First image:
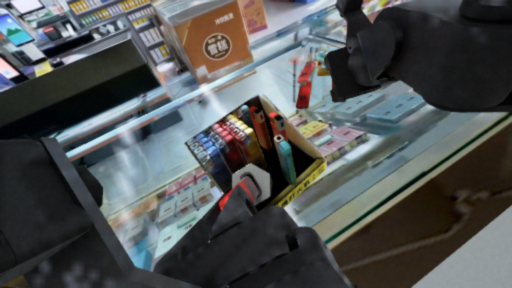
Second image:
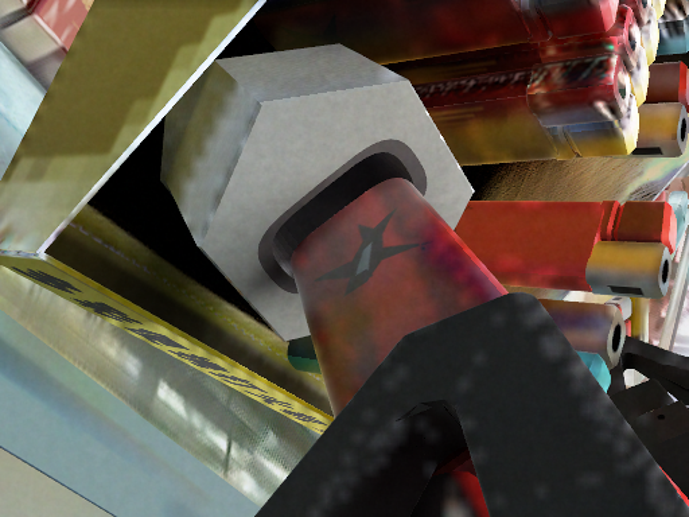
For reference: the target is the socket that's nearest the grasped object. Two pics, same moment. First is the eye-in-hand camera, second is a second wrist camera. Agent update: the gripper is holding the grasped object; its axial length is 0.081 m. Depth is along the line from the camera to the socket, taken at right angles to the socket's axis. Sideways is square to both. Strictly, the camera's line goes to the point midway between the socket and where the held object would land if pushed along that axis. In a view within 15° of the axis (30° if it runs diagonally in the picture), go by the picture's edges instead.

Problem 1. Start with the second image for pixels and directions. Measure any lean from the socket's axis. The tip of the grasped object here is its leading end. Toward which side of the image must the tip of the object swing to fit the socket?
Left
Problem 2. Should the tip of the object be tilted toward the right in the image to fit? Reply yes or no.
no
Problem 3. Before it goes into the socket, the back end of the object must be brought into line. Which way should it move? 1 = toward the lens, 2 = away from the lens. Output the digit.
2
